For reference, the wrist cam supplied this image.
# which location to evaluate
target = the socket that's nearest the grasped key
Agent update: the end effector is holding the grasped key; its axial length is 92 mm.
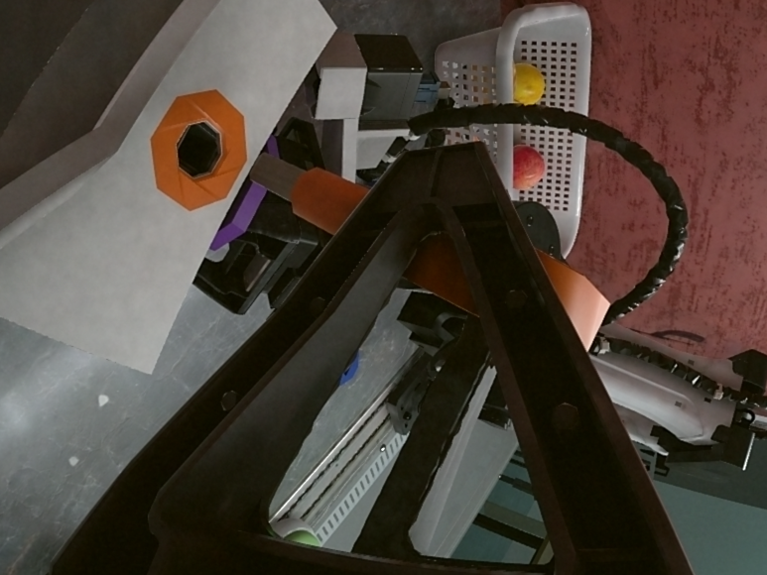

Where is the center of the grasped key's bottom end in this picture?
(261, 168)

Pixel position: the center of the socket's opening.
(201, 150)

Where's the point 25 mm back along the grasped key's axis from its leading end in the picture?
(319, 197)

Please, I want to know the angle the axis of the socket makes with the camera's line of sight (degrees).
34

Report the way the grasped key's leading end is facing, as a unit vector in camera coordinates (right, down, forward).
[-0.80, -0.34, 0.50]

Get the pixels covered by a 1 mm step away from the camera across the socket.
2.9

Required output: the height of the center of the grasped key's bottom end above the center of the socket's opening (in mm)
18.2

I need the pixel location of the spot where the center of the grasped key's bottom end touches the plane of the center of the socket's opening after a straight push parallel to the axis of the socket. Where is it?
(221, 160)

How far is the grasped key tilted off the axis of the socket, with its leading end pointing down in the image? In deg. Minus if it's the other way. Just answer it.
-8

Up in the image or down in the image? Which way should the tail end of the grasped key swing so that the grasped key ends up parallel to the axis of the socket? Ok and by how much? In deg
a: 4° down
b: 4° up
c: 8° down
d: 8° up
d

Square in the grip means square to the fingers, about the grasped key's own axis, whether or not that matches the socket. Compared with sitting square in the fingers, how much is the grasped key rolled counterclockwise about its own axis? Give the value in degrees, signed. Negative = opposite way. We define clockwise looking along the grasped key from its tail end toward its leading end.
19

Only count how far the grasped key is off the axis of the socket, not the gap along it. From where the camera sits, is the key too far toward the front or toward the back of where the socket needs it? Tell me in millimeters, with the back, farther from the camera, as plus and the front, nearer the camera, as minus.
+7.8 mm

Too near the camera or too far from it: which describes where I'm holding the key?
Too far from it.

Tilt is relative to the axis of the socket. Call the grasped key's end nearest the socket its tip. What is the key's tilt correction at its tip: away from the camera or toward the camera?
The tip needs 5° toward the camera.

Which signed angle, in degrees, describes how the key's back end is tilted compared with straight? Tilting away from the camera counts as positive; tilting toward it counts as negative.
-5°
